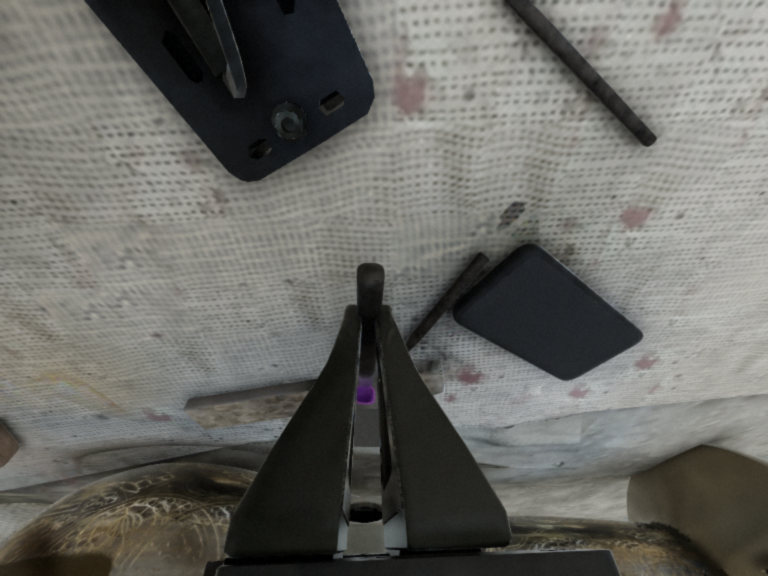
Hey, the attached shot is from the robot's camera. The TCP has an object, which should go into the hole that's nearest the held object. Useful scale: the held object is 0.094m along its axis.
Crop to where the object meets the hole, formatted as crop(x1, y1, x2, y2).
crop(310, 330, 410, 430)
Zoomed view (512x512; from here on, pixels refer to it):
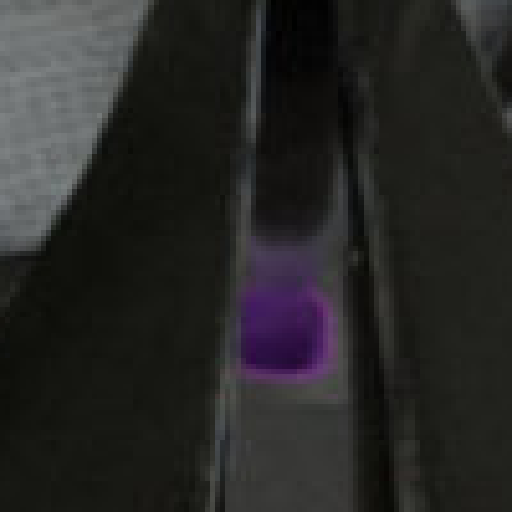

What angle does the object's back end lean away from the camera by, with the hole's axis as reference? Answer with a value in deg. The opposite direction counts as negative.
-13

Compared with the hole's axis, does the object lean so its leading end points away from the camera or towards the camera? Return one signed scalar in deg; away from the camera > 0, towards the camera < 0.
13

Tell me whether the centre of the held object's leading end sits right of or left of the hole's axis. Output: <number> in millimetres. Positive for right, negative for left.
-1

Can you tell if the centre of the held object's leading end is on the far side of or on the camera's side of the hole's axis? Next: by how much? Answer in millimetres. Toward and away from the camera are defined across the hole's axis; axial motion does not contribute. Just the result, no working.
3 mm to the far side

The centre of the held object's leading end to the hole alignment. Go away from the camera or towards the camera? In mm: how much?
3 mm towards

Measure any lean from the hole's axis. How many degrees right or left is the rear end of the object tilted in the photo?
4° left.

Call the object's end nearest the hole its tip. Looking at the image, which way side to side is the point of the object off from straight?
Right
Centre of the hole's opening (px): (279, 330)
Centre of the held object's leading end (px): (284, 282)
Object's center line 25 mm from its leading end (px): (288, 183)
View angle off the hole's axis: 32 degrees
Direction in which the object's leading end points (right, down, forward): [-0.06, 0.63, 0.77]

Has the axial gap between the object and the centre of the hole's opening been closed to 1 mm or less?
No
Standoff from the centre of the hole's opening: 5 mm
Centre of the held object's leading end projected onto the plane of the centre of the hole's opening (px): (278, 307)
